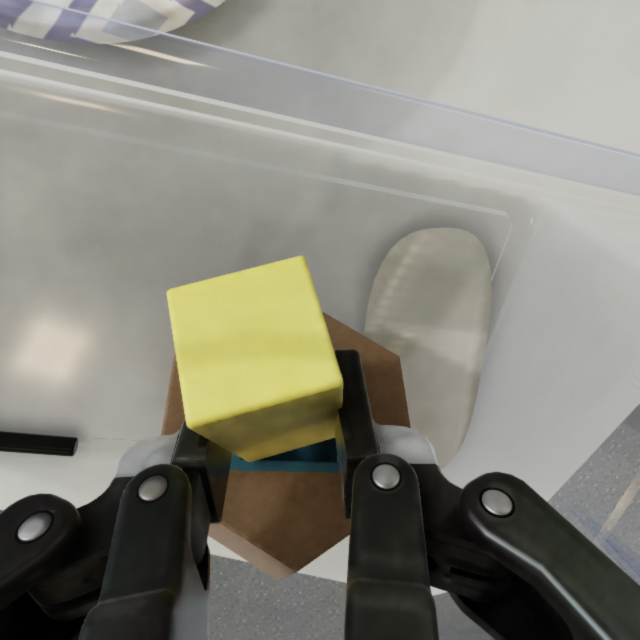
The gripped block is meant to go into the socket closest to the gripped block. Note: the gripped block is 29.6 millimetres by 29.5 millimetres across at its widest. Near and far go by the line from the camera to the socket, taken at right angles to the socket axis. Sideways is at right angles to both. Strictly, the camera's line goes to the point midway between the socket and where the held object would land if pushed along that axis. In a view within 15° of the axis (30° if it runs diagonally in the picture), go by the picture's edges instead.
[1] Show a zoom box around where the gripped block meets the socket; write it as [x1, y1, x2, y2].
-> [110, 190, 430, 510]
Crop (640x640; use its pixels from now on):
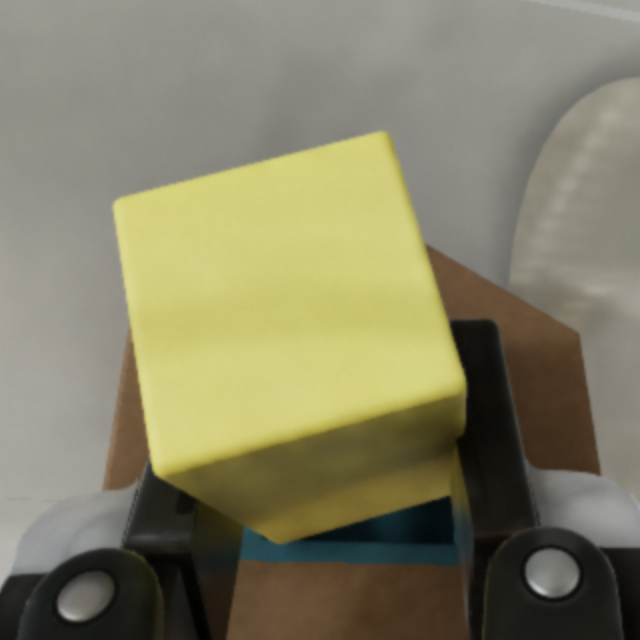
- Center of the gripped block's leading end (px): (348, 427)
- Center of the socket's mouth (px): (370, 437)
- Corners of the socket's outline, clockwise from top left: (271, 337), (463, 352), (478, 545), (259, 539)
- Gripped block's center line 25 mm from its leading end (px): (327, 384)
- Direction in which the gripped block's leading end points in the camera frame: [0.04, 0.40, 0.92]
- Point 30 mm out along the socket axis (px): (411, 357)
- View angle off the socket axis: 24°
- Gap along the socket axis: 7.3 mm
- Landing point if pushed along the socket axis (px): (340, 444)
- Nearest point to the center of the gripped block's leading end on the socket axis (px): (379, 420)

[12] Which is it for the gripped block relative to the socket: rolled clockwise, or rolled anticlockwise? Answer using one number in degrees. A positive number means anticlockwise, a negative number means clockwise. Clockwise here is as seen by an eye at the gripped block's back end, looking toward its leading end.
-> 14

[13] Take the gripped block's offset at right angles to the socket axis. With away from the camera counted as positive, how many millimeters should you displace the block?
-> 3.5 mm

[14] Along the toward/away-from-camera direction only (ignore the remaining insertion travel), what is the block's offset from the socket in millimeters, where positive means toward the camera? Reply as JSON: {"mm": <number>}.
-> {"mm": 3.5}

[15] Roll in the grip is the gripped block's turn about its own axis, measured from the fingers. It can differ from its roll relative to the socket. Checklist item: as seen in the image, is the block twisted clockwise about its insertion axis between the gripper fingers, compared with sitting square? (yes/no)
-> No

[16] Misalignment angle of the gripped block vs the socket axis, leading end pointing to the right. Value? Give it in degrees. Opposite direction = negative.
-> 11

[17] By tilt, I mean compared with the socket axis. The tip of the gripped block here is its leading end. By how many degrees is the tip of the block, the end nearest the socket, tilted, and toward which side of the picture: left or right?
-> 11° to the right

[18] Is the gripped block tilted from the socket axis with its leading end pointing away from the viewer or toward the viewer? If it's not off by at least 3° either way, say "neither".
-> Away
